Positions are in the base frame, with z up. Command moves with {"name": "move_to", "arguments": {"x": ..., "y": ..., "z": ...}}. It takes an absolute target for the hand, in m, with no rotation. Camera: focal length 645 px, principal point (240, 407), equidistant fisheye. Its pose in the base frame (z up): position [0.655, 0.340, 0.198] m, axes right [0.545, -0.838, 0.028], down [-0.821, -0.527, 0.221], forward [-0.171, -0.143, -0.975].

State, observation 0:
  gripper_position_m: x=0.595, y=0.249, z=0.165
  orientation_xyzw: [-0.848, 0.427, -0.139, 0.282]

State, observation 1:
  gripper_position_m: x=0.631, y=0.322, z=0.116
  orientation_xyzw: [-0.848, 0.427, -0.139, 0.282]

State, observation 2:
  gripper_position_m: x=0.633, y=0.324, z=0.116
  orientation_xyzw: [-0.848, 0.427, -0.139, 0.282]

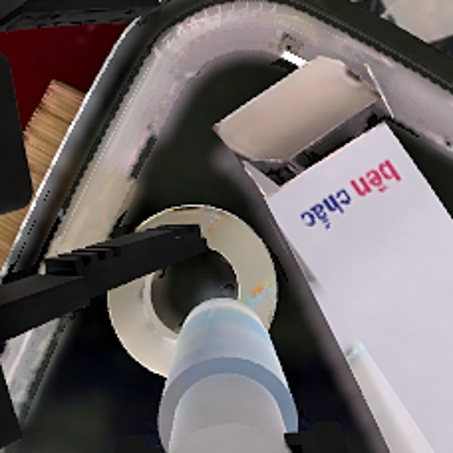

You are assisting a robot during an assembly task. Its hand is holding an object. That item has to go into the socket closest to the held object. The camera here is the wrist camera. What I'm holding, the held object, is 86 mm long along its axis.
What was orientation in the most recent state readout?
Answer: [-0.848, 0.427, -0.139, 0.282]
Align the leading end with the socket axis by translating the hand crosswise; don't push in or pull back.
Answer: {"name": "move_to", "arguments": {"x": 0.637, "y": 0.337, "z": 0.116}}
